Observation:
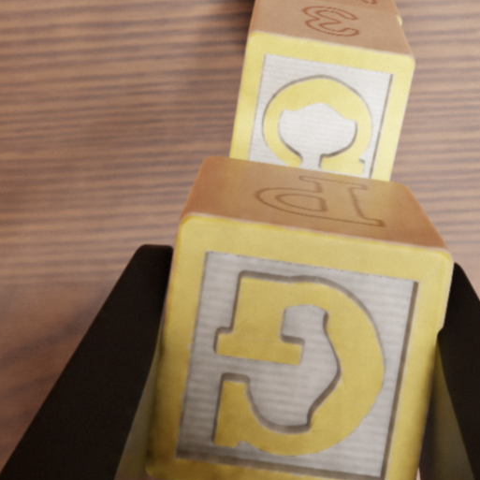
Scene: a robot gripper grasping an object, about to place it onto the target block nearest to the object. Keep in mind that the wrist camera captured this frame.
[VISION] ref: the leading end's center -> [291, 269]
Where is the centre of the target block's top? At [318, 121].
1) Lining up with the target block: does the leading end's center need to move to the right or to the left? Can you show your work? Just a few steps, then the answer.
Leading end at [291, 269], target block at [318, 121]
Gap along the axis ≈ 33.5 mm
Pushed straight on, it lands at [293, 166]
Its miss has a component of 25.6 px to the left
Scale that way ≈ 5.52 px/mm
Offset = 25.6 / 5.52 = 4.6 mm
Answer: Right
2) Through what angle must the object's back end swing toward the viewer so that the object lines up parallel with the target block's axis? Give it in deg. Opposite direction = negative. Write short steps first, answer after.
If it were straight, the object would be seen about 33° from end-on
It's seen about 20° from end-on
Its back end leans 33 - 20 = 13° toward the viewer, so its leading end points away from the viewer
Answer: -13
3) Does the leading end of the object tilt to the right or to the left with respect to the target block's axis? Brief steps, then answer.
Leading end at [291, 269]
20 mm back along its center line: [295, 327]
If it were straight, that would be at [289, 362]
The difference has a component of 5.8 px to the right
At about 8.34 px/mm, that's 5.8 / 8.34 = 0.7 mm
Its back end leans asin(0.7 / 20) = 2° that way, so its leading end points to the left
Answer: Left
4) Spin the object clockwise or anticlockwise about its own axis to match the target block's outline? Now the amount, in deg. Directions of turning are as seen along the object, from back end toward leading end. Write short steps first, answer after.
Across its leading end, its midline runs from [188, 254] to [394, 284]
Matched to the target block, that would run from [188, 254] to [393, 284]
So it's rolled about 0°
Answer: 0°
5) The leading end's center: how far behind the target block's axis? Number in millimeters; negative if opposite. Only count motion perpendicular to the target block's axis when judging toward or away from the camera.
+8.8
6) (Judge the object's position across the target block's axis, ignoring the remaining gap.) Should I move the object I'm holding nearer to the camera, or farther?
I should move it nearer.
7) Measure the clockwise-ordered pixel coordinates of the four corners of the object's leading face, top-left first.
[203, 152], [411, 183], [377, 383], [173, 355]
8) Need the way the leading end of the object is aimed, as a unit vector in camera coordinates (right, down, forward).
[-0.03, -0.08, 1.00]
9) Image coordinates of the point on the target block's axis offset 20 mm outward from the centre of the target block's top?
[321, 171]
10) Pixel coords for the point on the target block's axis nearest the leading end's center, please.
[323, 214]
